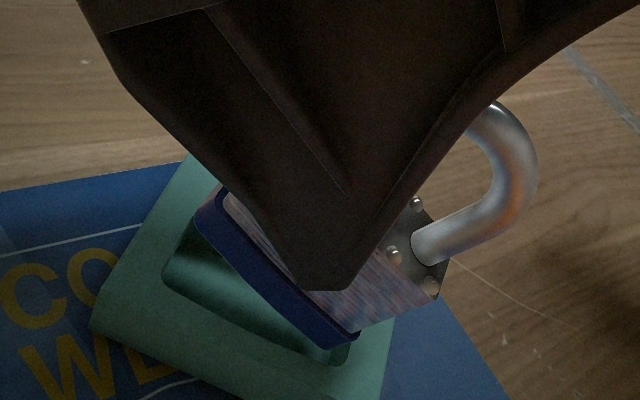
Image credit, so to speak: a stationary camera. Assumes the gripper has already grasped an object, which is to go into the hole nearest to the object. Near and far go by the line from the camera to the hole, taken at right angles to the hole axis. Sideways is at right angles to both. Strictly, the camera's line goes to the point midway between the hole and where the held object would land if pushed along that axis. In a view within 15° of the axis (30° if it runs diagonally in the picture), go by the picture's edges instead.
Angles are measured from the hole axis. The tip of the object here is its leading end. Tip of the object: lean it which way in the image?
Right

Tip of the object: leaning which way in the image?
Left

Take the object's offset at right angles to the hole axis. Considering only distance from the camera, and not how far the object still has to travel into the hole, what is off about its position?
It is too far from the camera

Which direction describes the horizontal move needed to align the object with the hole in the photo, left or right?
Right

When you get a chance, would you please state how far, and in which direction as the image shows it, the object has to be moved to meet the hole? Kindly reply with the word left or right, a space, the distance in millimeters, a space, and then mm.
right 1.8 mm

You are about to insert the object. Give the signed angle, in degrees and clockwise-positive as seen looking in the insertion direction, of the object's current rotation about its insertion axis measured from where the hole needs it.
+7.9°

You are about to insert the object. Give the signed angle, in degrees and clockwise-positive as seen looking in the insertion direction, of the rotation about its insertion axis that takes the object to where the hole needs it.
-7.9°

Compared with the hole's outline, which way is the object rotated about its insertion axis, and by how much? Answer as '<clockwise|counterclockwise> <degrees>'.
clockwise 7.9
